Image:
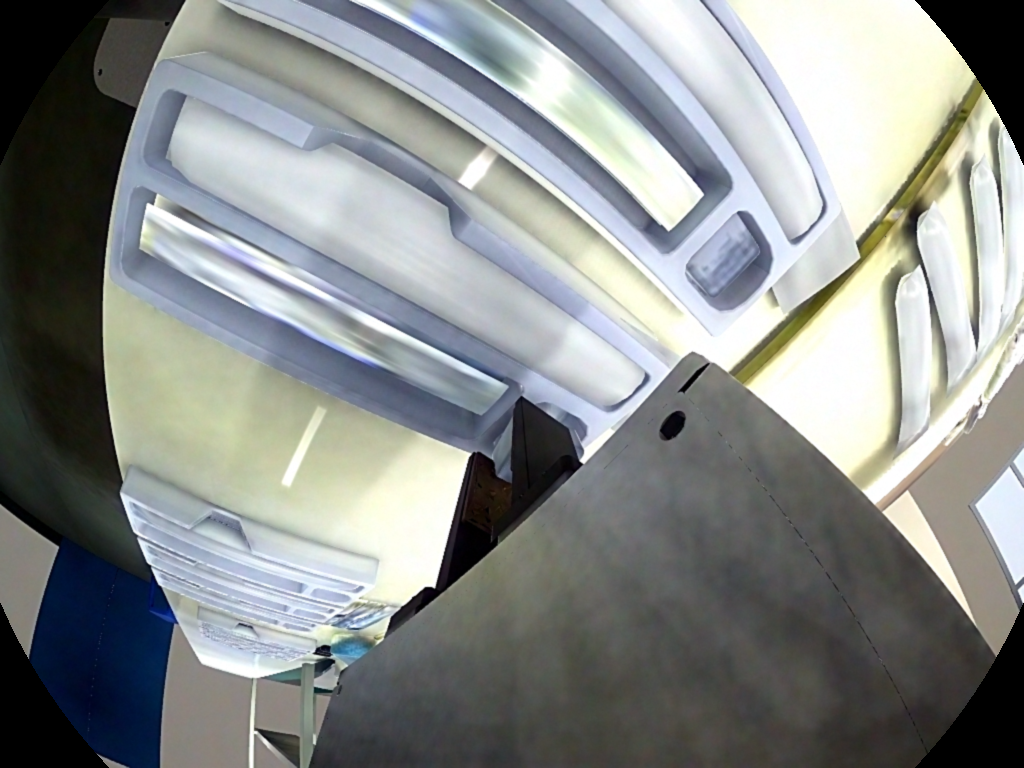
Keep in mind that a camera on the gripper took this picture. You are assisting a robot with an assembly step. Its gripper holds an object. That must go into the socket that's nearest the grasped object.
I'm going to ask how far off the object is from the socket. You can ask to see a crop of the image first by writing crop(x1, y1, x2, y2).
crop(430, 330, 630, 530)
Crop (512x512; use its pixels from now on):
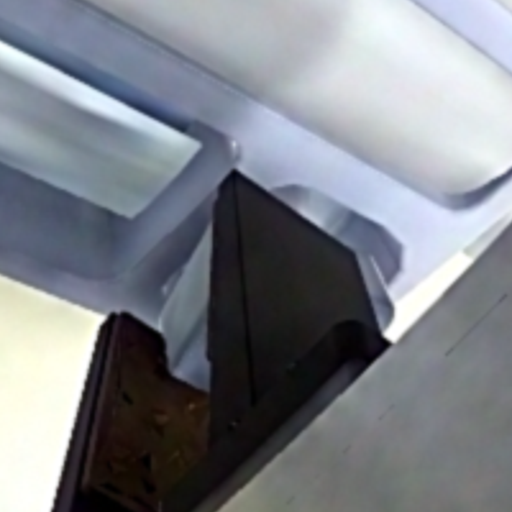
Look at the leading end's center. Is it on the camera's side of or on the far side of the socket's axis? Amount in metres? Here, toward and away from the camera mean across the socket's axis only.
0.0043 m to the camera's side
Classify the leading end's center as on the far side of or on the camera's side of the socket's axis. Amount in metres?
0.0043 m to the camera's side
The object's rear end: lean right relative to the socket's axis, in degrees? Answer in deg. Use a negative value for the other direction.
+3
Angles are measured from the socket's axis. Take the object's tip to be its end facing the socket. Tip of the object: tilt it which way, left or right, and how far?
3° to the right
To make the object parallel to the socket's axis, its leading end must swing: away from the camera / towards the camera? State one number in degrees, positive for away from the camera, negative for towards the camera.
-11
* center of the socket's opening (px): (285, 275)
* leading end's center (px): (264, 286)
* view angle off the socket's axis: 51°
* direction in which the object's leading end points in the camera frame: [-0.14, -0.49, 0.86]
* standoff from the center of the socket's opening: 0.0047 m
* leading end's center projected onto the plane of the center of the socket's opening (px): (260, 266)
